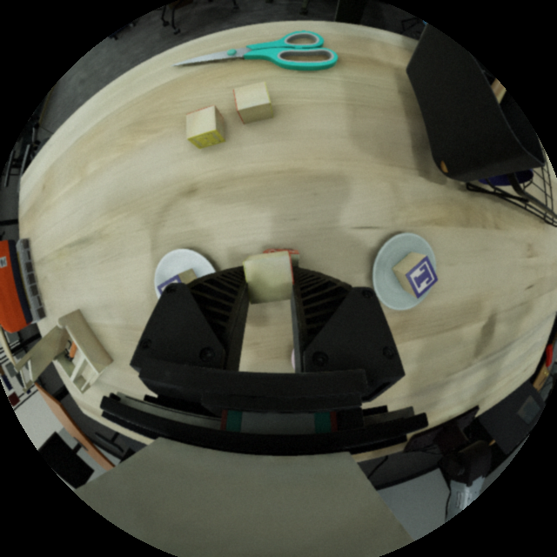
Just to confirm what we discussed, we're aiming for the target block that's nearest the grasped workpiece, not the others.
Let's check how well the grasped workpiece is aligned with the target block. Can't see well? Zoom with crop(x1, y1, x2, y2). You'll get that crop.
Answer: crop(230, 210, 330, 310)
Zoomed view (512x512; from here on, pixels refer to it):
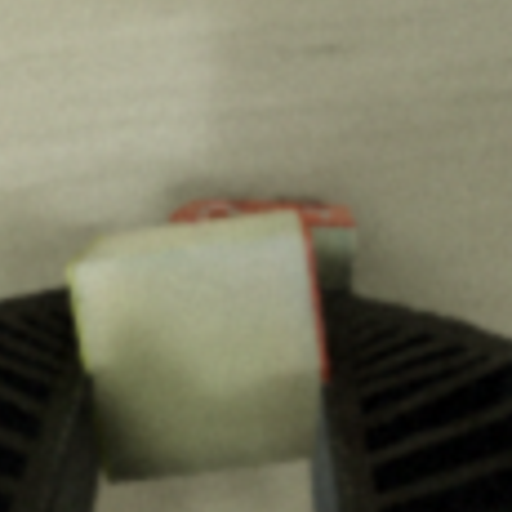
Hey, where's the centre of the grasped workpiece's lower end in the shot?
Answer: [213, 315]
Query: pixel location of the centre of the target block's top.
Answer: [259, 314]
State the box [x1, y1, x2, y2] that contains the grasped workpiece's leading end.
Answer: [100, 207, 323, 419]
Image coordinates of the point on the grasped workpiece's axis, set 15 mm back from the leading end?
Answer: [209, 337]
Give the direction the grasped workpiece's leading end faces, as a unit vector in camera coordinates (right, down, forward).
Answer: [0.00, -0.23, 0.97]
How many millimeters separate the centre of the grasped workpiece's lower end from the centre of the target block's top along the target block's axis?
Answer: Unclear from nearly end-on: about 2 to 20 mm. A side view would help.
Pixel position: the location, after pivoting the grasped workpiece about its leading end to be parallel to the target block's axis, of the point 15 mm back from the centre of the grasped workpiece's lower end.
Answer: [203, 337]
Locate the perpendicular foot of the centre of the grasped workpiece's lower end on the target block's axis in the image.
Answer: [256, 324]
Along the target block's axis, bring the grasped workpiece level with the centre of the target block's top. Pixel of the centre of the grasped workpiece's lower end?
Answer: [217, 306]
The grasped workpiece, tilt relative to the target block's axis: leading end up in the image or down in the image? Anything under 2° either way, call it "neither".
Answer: neither
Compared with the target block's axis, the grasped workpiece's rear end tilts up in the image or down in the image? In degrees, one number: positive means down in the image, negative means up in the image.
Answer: 0
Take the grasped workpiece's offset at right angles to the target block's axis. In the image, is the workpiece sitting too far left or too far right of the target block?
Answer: Left
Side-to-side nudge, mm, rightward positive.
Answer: 6.6 mm
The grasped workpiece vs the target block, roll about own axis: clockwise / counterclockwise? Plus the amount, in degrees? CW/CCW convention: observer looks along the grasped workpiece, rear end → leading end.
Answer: 9° counterclockwise
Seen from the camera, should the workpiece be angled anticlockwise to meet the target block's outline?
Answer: No
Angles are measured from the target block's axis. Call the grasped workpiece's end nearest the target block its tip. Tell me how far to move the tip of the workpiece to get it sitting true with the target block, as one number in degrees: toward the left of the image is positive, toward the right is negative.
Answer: -3°
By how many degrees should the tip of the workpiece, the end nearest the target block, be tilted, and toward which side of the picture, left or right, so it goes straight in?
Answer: 3° to the right
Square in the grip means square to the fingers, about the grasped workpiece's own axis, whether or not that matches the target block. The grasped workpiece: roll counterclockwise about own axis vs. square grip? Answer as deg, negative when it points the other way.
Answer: +9
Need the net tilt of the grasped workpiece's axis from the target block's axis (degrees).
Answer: 3
